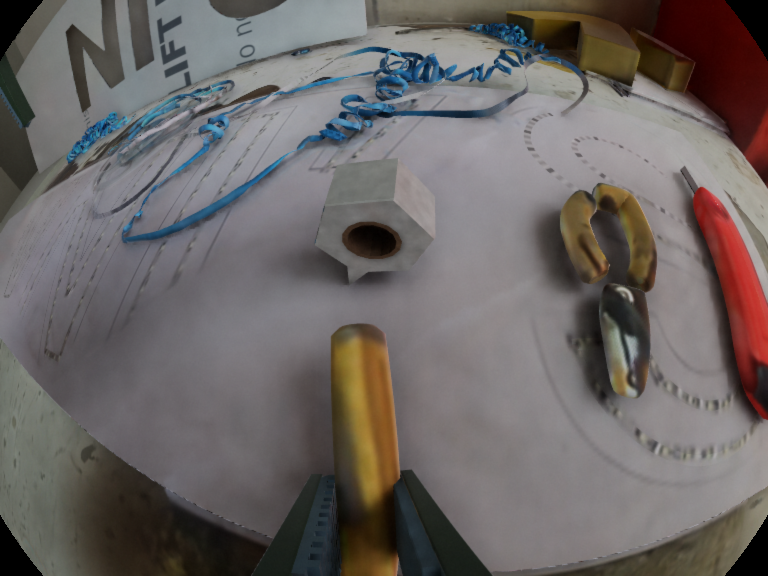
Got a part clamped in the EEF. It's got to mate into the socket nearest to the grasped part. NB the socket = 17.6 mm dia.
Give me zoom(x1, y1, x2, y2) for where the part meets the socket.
zoom(210, 126, 660, 576)
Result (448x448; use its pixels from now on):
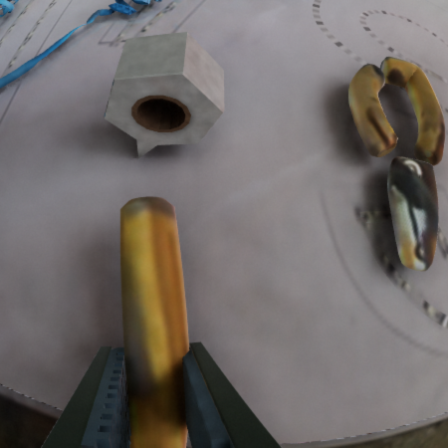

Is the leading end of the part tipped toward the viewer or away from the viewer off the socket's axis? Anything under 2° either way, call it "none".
Toward

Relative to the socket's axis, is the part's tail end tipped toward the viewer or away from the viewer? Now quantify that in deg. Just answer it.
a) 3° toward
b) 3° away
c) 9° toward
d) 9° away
d

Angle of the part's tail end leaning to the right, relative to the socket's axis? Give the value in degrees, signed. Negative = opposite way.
8

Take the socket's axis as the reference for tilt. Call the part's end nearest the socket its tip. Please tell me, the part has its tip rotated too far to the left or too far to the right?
Too far to the left.

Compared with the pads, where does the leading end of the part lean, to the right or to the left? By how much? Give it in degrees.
2° right

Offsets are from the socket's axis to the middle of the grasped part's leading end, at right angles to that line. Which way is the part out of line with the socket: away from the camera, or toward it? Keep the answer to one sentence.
It is out of line toward the camera.

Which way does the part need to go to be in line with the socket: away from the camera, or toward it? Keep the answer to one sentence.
It needs to go away from the camera.

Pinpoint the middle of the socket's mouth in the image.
(160, 115)

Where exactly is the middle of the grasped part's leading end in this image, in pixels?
(148, 200)

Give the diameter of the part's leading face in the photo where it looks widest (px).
46

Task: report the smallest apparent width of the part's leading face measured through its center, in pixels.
11

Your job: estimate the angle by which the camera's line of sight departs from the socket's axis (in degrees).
52

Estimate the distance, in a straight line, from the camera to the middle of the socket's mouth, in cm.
10.9 cm

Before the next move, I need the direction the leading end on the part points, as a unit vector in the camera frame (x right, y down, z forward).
[-0.03, -0.94, 0.35]

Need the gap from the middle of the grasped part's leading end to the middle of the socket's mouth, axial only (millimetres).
33.5

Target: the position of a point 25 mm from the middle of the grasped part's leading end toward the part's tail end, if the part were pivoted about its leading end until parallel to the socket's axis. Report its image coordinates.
(137, 285)

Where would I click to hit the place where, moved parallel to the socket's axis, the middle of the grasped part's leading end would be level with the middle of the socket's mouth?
(161, 110)
